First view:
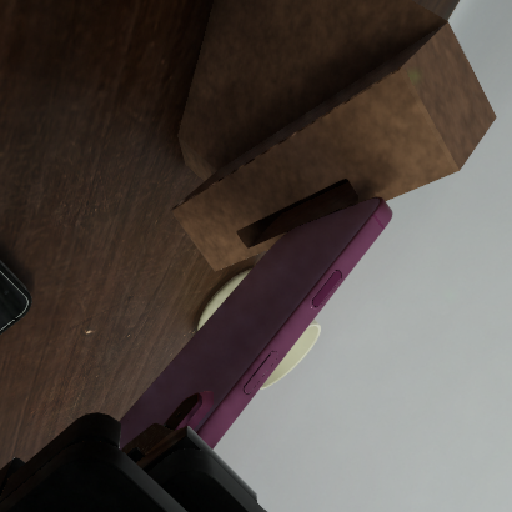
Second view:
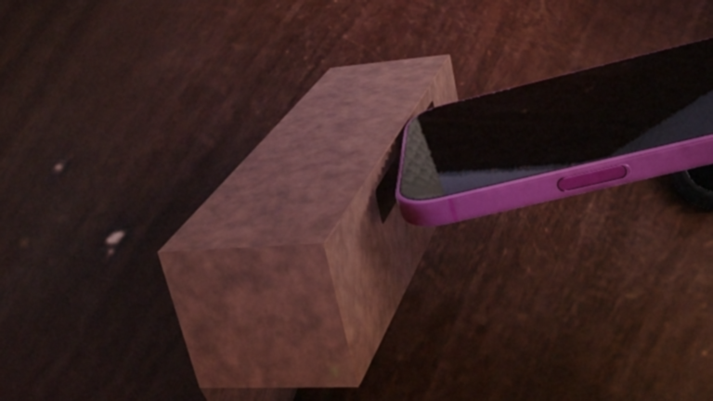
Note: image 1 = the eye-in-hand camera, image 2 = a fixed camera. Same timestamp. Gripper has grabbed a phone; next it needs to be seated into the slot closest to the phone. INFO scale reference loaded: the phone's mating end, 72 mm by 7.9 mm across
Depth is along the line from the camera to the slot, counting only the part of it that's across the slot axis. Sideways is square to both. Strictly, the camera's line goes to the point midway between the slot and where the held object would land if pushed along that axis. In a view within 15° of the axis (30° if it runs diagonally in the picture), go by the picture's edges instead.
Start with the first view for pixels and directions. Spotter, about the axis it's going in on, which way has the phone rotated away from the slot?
Counterclockwise
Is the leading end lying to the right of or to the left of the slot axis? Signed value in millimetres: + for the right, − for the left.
+16.2
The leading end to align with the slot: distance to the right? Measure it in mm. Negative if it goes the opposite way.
-16.2
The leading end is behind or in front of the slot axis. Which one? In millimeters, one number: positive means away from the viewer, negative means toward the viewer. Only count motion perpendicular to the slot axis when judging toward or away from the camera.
-23.3
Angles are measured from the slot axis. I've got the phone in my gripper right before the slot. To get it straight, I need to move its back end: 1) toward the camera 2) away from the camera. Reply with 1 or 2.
1
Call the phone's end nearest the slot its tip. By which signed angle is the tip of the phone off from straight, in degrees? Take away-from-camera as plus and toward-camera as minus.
-12°
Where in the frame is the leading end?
(337, 218)
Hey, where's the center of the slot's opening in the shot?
(291, 217)
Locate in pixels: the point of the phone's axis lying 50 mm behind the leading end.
(273, 296)
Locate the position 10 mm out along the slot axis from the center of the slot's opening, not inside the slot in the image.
(281, 228)
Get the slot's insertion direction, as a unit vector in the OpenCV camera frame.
[0.57, -0.62, 0.54]
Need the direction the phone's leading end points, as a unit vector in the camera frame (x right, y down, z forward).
[0.61, -0.71, 0.36]
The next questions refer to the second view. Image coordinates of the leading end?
(402, 168)
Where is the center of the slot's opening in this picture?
(409, 156)
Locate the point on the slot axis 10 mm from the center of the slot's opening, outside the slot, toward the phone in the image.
(439, 154)
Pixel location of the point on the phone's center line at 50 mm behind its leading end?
(571, 128)
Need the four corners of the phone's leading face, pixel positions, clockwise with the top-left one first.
(404, 120), (410, 142), (400, 224), (392, 199)
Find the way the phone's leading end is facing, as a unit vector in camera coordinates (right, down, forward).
[-0.95, 0.22, 0.21]
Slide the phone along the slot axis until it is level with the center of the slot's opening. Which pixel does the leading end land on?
(382, 170)
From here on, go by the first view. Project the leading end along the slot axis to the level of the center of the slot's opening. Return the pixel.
(343, 211)
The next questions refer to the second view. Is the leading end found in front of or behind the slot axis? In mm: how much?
In front, 28.2 mm
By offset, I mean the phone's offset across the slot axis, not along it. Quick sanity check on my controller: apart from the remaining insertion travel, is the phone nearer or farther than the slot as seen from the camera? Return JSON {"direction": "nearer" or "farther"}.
{"direction": "nearer"}
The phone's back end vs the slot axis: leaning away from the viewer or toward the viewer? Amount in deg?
Away, 8 deg
